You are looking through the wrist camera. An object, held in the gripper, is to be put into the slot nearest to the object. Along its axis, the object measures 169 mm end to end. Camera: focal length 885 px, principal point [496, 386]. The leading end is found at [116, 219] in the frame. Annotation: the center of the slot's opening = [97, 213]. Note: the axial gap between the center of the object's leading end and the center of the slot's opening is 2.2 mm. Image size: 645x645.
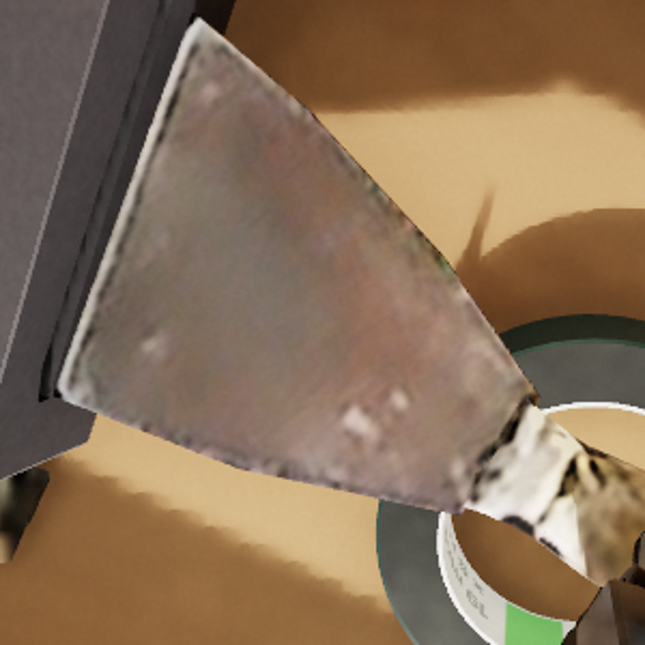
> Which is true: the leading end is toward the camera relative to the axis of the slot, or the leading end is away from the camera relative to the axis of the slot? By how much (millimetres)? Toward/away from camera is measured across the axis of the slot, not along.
Away, 2 mm
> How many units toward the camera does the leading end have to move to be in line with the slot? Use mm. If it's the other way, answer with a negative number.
2
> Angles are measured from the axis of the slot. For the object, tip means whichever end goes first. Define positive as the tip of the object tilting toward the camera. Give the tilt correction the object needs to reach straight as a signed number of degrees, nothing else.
-5
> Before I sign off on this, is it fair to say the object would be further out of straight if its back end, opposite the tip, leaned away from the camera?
Yes
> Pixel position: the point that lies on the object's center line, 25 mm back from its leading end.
[239, 292]
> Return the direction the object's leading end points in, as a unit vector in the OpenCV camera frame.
[-0.86, -0.51, 0.03]
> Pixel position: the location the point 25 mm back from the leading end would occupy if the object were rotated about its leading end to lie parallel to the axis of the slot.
[236, 289]
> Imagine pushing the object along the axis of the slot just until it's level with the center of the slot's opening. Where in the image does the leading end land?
[105, 213]
